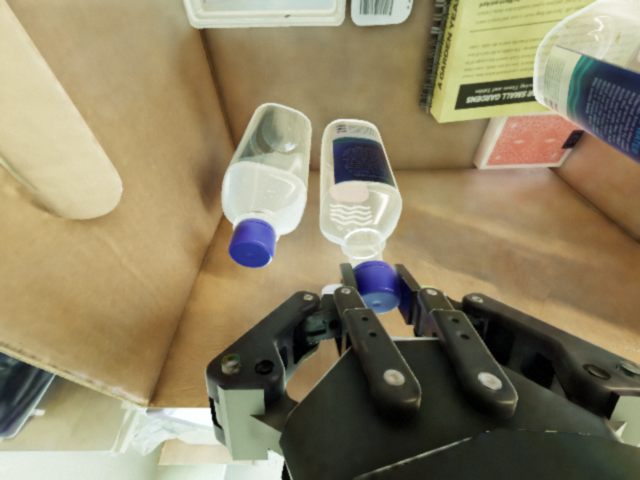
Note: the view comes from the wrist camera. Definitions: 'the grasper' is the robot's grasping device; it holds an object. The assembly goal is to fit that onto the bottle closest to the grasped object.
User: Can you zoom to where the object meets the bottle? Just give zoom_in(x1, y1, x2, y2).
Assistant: zoom_in(310, 220, 420, 330)
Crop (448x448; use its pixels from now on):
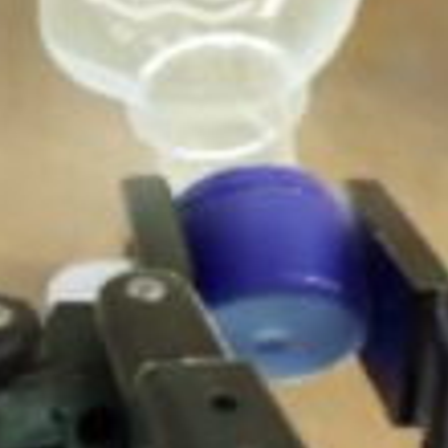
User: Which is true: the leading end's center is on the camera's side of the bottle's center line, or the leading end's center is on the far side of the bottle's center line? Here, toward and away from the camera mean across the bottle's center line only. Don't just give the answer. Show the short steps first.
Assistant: Leading end at (251, 219), bottle at (228, 180)
Gap along the axis ≈ 13.3 mm
Pushed straight on, it lands at (241, 154)
Its miss has a component of 24.4 px towards the camera
Scale that way ≈ 3.65 px/mm
Offset = 24.4 / 3.65 = 6.7 mm
Final answer: camera's side
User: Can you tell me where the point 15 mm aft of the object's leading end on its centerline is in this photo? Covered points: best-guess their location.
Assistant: (264, 300)
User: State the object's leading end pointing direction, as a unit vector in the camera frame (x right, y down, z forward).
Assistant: [0.02, -0.71, 0.70]
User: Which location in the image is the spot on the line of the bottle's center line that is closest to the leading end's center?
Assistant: (237, 244)
